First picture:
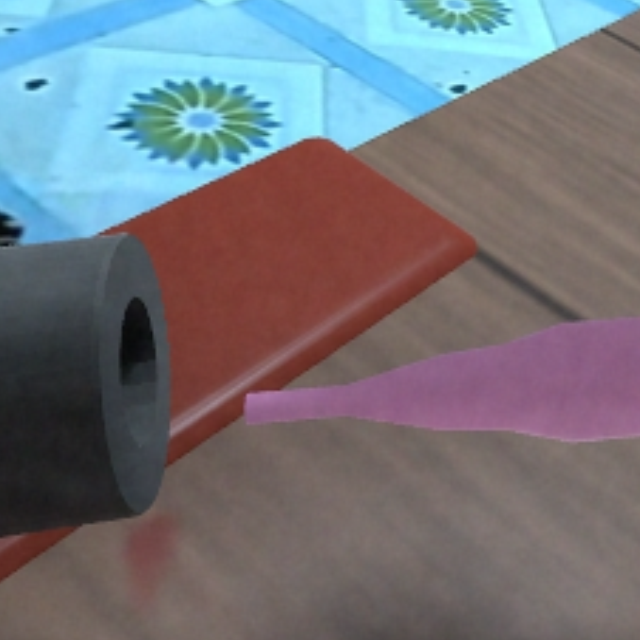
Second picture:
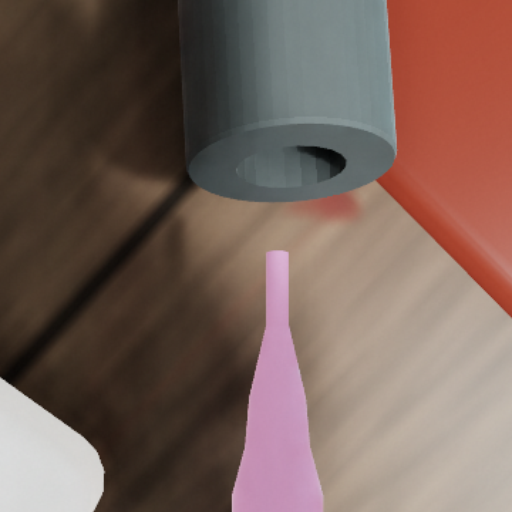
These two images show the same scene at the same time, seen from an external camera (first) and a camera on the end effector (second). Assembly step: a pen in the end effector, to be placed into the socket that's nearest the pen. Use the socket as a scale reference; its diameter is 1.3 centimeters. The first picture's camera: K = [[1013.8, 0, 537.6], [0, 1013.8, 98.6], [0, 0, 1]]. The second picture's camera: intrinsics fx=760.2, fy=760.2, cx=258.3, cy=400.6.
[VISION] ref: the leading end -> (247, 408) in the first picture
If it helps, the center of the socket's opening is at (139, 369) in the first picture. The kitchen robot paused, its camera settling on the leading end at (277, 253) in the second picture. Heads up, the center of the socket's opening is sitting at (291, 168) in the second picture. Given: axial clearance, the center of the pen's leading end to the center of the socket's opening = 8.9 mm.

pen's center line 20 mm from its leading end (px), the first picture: (462, 390)
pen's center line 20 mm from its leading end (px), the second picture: (277, 413)
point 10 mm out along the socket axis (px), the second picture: (296, 250)
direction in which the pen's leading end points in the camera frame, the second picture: [0.00, -1.00, 0.05]
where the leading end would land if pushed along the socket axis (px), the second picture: (273, 183)
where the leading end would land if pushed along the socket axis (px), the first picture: (147, 422)
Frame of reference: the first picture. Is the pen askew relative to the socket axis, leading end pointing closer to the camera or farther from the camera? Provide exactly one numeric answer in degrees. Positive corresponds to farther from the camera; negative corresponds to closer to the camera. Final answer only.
1.5
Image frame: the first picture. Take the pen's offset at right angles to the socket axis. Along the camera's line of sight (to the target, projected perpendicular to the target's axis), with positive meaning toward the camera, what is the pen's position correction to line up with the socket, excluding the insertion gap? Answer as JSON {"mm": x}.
{"mm": 2.2}
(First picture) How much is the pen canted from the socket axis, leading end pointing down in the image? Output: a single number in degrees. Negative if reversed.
-3.0
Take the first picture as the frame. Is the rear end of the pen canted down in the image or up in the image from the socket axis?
down
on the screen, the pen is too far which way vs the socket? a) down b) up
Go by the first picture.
a
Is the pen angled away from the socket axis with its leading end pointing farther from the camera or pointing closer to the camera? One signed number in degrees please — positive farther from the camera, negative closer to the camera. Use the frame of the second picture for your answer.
-0.8
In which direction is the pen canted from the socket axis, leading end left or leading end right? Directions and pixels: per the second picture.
right
